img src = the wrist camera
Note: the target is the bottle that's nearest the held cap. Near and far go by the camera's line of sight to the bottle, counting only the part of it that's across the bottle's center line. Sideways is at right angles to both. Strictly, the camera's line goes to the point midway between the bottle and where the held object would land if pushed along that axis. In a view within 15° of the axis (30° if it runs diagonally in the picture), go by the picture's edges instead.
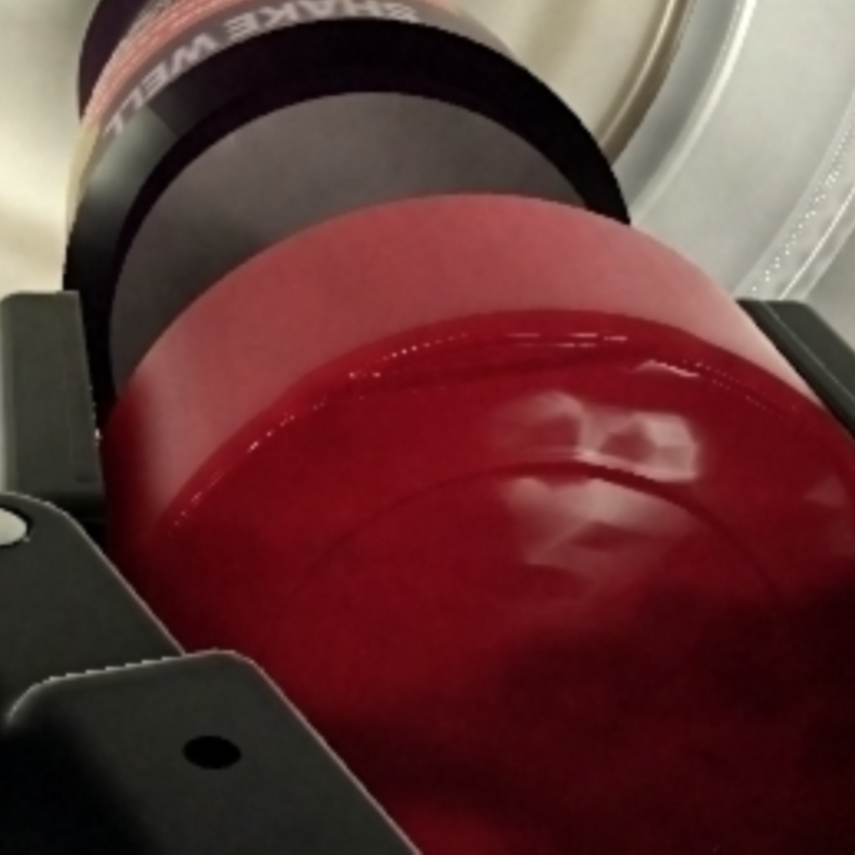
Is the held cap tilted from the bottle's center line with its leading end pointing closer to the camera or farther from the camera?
closer
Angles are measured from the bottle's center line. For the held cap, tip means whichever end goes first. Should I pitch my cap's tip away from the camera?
Yes.
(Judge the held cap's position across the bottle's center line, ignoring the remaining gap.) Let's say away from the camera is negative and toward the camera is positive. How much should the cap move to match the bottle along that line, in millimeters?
+3 mm
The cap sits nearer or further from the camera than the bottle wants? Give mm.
Further, 3 mm.
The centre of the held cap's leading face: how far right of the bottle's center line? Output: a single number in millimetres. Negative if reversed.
0
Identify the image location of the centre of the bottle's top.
(363, 341)
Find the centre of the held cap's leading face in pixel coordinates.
(443, 536)
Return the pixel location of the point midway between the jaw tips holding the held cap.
(384, 395)
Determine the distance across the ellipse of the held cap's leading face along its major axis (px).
735 px
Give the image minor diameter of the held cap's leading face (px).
639 px
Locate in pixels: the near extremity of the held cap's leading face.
(320, 220)
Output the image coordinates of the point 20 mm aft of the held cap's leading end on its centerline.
(512, 693)
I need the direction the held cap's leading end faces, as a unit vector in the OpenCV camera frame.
[-0.01, -0.35, 0.94]
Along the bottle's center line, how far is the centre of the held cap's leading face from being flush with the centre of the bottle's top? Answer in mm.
34 mm
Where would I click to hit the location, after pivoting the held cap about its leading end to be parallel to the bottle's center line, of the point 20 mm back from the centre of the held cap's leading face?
(496, 671)
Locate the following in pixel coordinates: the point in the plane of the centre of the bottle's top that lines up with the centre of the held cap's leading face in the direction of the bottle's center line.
(379, 372)
